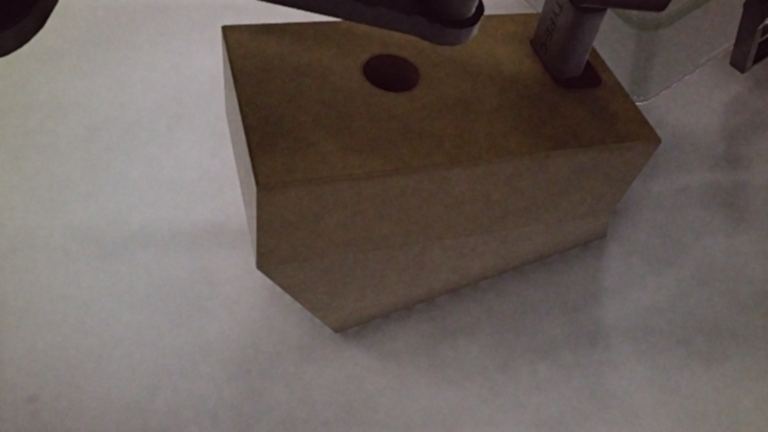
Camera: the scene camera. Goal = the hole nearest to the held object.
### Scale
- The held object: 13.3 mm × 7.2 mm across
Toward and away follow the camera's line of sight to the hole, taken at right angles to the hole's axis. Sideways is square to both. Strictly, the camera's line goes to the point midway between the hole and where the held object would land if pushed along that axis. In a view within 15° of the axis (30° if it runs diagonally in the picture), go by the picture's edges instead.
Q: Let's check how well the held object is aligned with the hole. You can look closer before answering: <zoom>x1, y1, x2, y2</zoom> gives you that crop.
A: <zoom>490, 0, 680, 190</zoom>
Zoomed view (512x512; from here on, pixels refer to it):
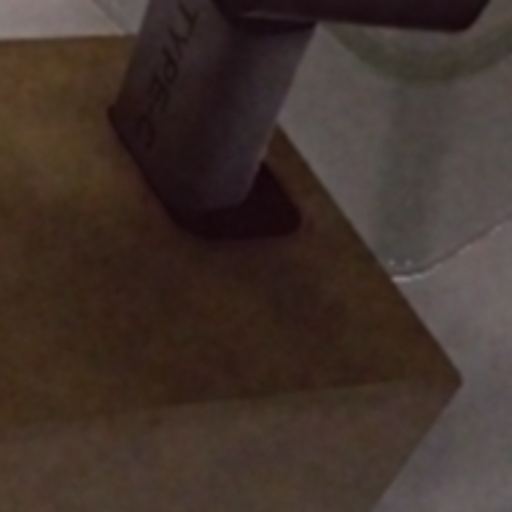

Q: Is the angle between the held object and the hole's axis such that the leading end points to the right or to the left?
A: Right

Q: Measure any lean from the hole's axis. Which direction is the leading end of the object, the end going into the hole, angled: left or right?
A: right

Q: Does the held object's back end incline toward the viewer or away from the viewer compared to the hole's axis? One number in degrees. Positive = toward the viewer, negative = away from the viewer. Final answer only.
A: +3

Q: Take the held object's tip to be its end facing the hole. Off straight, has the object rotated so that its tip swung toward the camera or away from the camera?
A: Away from the camera

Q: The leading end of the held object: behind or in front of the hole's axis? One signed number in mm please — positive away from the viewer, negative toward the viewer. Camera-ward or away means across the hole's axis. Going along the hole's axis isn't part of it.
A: -2.3

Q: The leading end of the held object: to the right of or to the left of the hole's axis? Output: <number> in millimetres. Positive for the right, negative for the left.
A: -2.2

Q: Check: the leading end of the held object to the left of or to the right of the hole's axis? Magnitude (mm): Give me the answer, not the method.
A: Left, 2.2 mm
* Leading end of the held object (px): [177, 154]
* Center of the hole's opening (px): [202, 165]
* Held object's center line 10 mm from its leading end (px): [216, 48]
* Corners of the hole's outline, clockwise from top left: [95, 100], [216, 93], [315, 233], [187, 244]
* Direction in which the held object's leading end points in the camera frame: [-0.07, 0.59, 0.80]
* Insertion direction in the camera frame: [-0.16, 0.61, 0.78]
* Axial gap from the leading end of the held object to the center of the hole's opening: 1.6 mm
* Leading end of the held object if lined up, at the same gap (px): [210, 149]
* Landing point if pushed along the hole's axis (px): [169, 170]
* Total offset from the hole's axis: 3.2 mm
